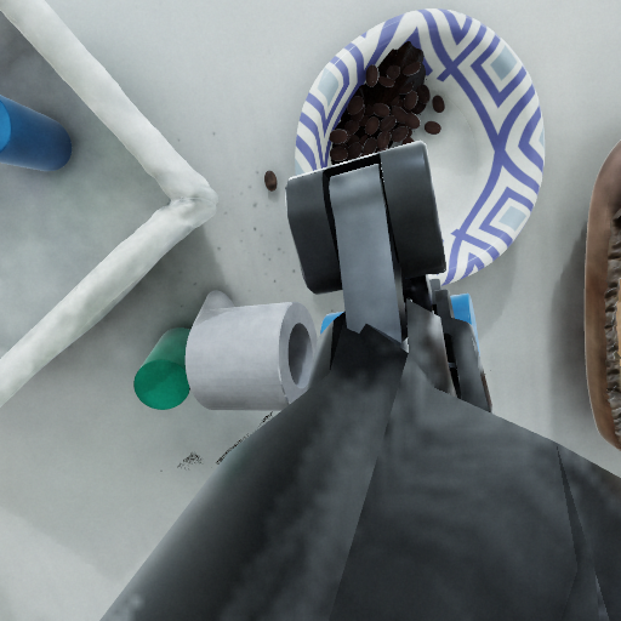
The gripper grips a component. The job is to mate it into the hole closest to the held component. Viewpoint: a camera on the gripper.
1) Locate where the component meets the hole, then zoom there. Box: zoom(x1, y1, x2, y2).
zoom(230, 170, 570, 510)
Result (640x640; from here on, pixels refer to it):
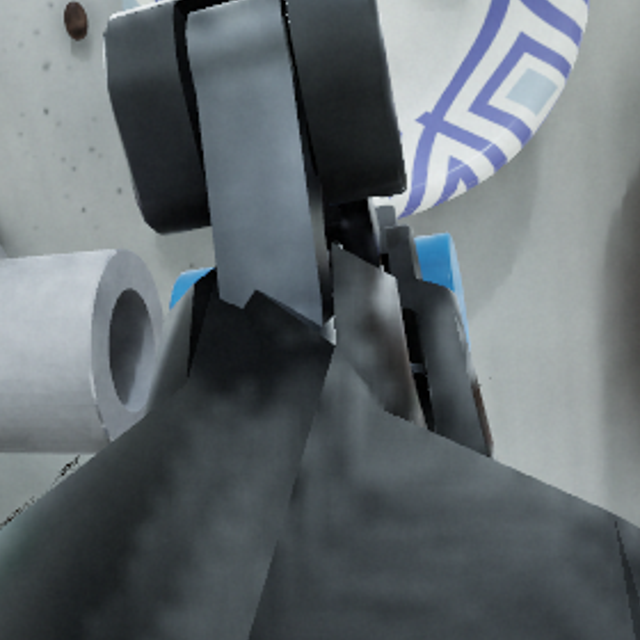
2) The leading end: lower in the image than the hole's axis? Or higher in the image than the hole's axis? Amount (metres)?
higher, 0.0041 m
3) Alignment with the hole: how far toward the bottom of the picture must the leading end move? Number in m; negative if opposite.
0.0041
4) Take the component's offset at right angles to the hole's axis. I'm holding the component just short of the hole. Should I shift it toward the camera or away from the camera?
I should shift it away from the camera.
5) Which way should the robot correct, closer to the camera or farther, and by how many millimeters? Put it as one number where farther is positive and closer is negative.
+11.8 mm
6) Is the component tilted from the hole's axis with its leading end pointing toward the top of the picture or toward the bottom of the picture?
down
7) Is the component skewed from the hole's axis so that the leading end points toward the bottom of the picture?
yes
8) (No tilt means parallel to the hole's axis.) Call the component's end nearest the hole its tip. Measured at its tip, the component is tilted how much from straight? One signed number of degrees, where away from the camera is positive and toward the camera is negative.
+5.2°
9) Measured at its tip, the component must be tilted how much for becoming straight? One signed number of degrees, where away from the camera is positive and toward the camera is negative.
-5.2°
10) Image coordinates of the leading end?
(193, 330)
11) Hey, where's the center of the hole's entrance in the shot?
(133, 349)
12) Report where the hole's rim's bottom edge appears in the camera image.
(136, 411)
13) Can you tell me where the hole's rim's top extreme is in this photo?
(130, 288)
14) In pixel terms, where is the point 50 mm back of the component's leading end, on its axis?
(409, 306)
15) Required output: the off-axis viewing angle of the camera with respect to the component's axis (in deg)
67.5 deg
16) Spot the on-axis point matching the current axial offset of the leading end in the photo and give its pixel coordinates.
(208, 346)
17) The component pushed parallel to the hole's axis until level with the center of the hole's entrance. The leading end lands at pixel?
(115, 334)
